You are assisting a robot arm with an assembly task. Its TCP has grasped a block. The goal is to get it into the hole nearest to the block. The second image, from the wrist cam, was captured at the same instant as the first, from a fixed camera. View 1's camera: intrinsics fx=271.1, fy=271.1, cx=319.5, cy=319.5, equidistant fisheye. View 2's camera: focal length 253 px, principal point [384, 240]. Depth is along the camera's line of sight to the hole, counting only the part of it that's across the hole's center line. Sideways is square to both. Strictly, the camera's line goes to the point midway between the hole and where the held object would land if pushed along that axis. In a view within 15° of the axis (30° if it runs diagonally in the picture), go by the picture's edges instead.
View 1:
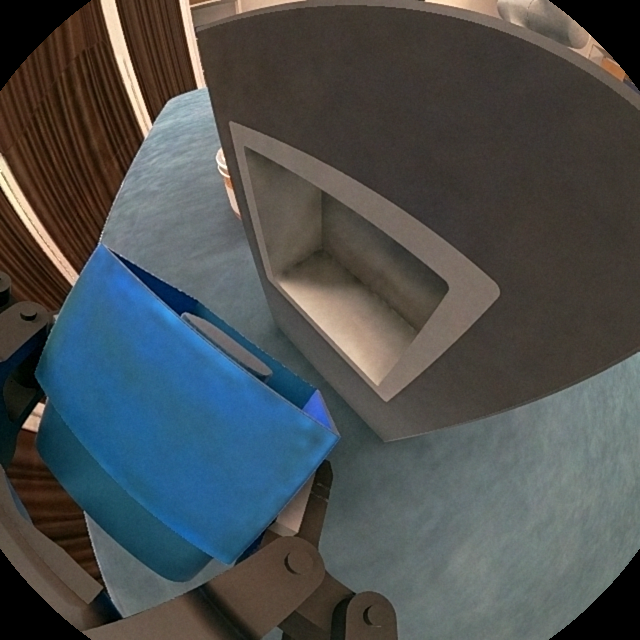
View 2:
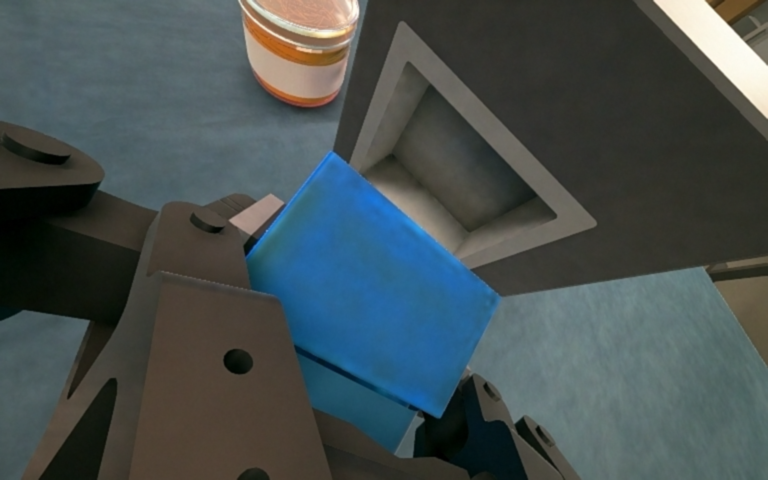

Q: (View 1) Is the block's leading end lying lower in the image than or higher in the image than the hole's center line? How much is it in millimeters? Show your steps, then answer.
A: Leading end at [234, 339], hole at [319, 279]
Gap along the axis ≈ 31.1 mm
Pushed straight in, it lands at [319, 277]
Its miss has a component of 1.3 px toward the top of the picture
Scale that way ≈ 3.27 px/mm
Offset = 1.3 / 3.27 = 0.4 mm
Answer: higher, 0.4 mm
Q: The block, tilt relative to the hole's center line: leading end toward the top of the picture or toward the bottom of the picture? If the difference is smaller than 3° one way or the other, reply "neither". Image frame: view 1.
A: up
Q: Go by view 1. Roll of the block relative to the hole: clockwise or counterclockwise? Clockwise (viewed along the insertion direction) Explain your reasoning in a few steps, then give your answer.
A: Across its leading end, its midline runs from [161, 278] to [326, 405]
Matched to the hole, that would run from [175, 287] to [325, 408]
So it's rolled about 16° clockwise
Answer: clockwise
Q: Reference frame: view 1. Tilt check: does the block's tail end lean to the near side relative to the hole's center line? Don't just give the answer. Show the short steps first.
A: If it were straight, the block would be seen about 89° from end-on
It's seen about 96° from end-on
Its tail end leans 96 - 89 = 7° to the far side, so its leading end points to the near side
Answer: no
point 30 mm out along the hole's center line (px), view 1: [238, 338]
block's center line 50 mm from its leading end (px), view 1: [152, 465]
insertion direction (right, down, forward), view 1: [0.76, -0.58, 0.30]
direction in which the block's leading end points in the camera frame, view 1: [0.58, -0.80, 0.14]
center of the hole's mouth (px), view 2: [429, 191]
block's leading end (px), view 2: [382, 235]
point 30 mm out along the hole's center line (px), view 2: [384, 234]
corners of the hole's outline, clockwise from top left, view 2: [407, 58], [559, 217], [442, 266], [356, 177]
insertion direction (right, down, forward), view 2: [0.64, -0.62, 0.46]
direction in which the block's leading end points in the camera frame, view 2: [0.54, -0.81, 0.22]
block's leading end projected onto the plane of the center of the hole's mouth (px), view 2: [430, 190]
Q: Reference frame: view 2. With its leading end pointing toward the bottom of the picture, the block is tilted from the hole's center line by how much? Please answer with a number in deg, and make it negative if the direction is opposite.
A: -13
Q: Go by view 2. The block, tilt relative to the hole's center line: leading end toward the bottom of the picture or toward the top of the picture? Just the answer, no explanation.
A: up
